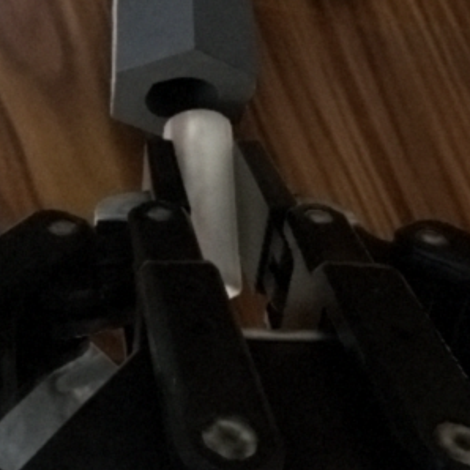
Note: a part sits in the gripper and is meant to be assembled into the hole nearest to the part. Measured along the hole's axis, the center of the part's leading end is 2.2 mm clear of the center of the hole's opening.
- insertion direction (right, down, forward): [0.04, -0.89, 0.45]
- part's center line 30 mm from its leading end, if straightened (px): [200, 227]
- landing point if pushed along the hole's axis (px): [195, 117]

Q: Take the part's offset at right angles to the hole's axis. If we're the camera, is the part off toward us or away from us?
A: away from us
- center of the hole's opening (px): [181, 99]

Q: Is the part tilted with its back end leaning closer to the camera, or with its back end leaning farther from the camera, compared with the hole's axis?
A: farther
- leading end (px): [196, 123]
